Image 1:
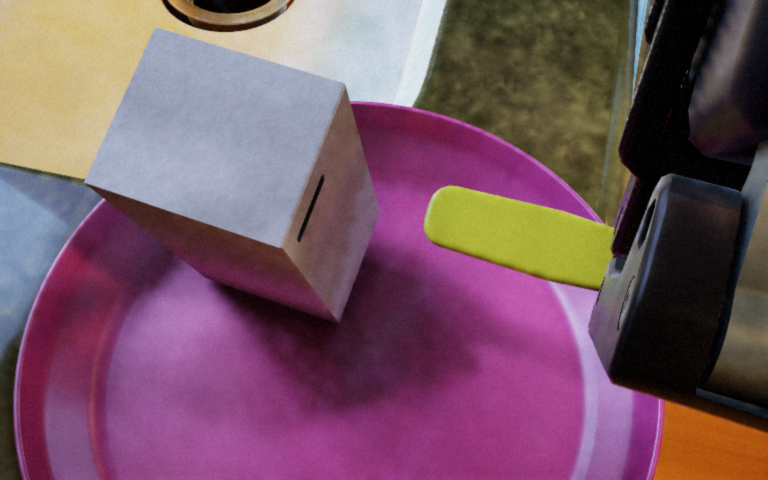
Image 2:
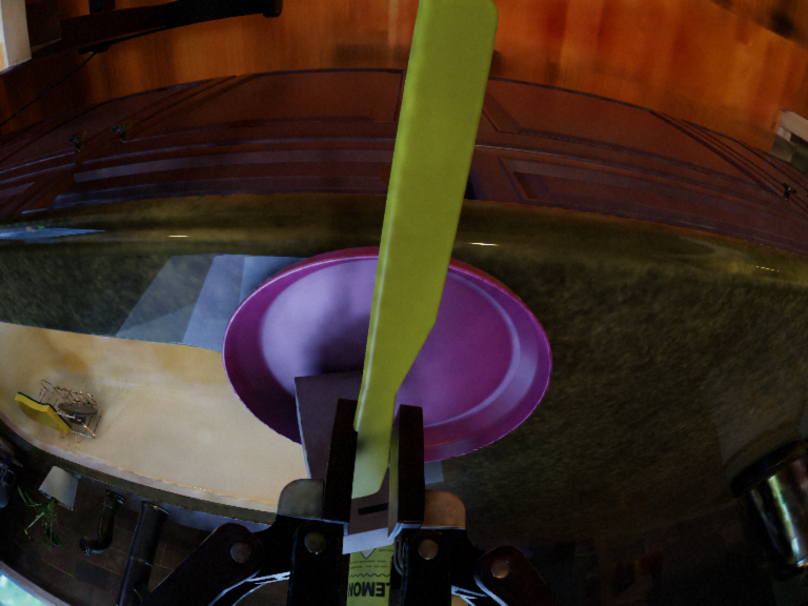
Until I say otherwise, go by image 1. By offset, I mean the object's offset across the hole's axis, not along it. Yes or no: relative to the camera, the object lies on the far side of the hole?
Yes

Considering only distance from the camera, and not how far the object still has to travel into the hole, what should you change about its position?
Move it closer to the camera

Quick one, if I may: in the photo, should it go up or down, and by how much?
Down, 7.6 mm

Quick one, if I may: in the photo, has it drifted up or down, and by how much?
Up, 7.6 mm

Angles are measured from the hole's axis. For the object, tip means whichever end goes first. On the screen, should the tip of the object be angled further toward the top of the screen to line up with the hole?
Yes
